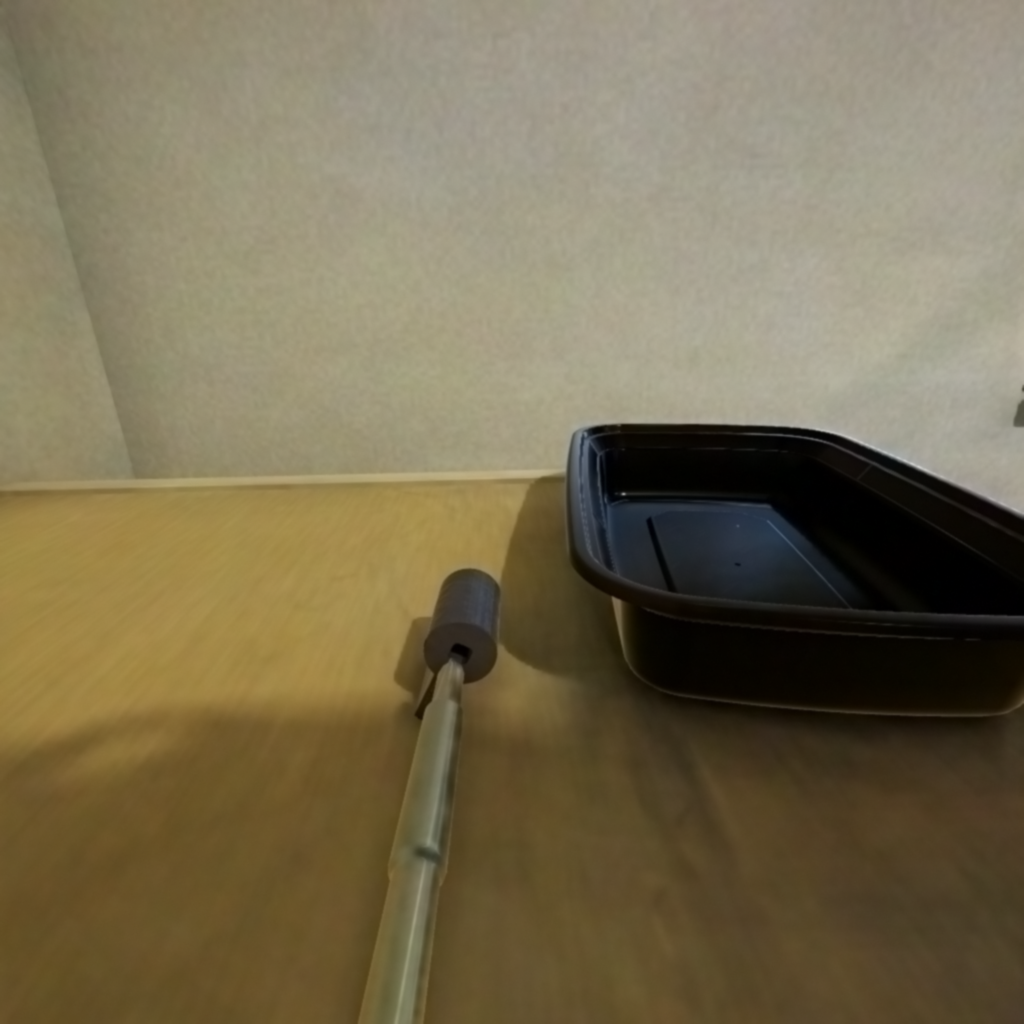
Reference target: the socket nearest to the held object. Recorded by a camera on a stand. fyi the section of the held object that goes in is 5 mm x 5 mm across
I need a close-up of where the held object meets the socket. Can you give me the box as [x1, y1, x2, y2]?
[380, 550, 600, 770]
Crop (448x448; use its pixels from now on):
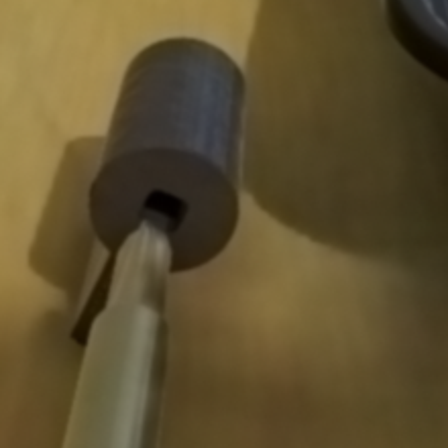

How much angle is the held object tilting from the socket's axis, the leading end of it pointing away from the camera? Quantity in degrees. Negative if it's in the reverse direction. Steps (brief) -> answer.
If it were straight, the held object would be seen about 37° from end-on
It's seen about 28° from end-on
Its rear end leans 37 - 28 = 9° nearer to the camera, so its leading end points further from the camera
Final answer: 9

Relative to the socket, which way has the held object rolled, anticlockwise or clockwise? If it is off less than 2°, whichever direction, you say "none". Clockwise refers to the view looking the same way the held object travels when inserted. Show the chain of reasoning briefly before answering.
Across its leading end, its midline runs from [141, 220] to [157, 233]
Matched to the socket, that would run from [139, 222] to [158, 231]
So it's rolled about 14° clockwise
Final answer: Clockwise

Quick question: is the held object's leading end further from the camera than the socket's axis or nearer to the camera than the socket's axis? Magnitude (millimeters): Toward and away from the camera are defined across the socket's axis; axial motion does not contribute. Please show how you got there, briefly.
Leading end at [149, 226], socket at [163, 211]
Gap along the axis ≈ 15.0 mm
Pushed straight in, it lands at [162, 156]
Its miss has a component of 54.8 px nearer to the camera
Scale that way ≈ 6.47 px/mm
Offset = 54.8 / 6.47 = 8.5 mm
Final answer: 8.5 mm nearer

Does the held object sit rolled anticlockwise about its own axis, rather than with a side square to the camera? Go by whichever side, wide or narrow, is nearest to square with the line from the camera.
No
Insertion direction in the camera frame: [0.01, -0.35, 0.94]
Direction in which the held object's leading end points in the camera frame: [-0.02, -0.21, 0.98]
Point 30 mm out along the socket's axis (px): [134, 381]
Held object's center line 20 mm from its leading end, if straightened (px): [125, 350]
